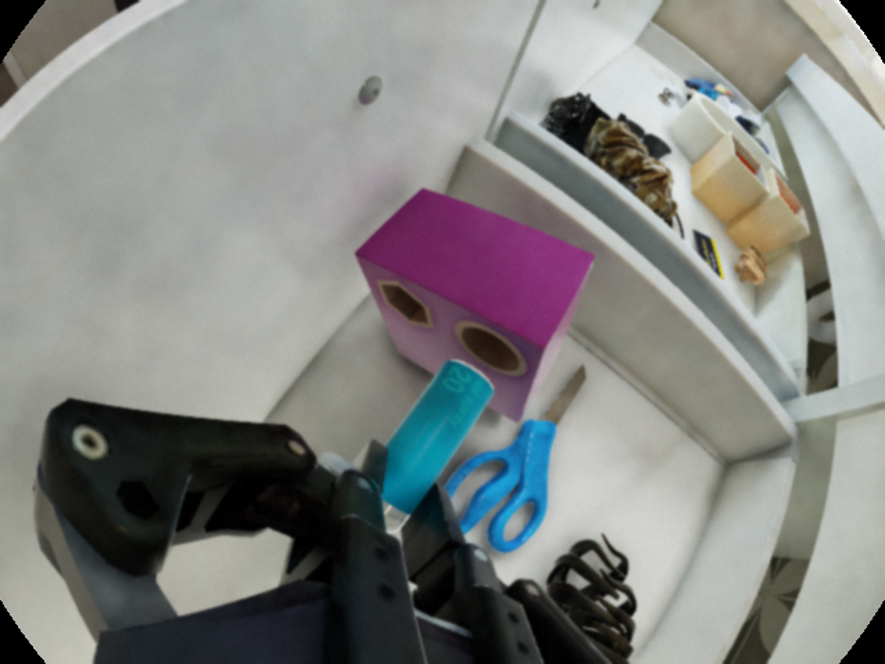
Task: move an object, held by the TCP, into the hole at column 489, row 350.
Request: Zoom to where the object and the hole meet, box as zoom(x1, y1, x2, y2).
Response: zoom(320, 280, 600, 560)
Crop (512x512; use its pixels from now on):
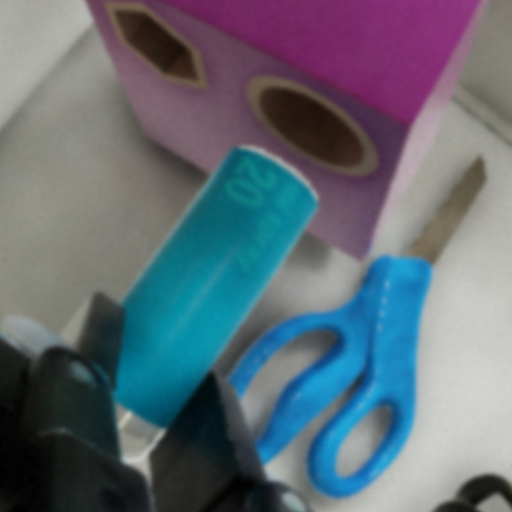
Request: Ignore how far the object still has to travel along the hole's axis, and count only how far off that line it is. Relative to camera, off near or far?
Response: Far
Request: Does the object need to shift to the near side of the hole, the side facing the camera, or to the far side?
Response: near
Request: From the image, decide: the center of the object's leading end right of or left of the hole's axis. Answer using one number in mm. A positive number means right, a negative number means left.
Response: -0.4
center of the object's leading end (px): (277, 173)
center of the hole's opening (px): (310, 128)
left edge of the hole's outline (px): (259, 94)
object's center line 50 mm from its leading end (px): (145, 361)
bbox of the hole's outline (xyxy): [258, 86, 364, 166]
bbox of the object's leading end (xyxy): [237, 142, 320, 202]
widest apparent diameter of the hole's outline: 123 px
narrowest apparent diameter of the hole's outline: 49 px
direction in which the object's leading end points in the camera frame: [0.56, -0.75, 0.35]
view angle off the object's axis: 72°
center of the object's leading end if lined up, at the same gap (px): (293, 153)
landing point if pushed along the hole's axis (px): (293, 150)
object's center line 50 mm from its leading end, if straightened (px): (145, 361)
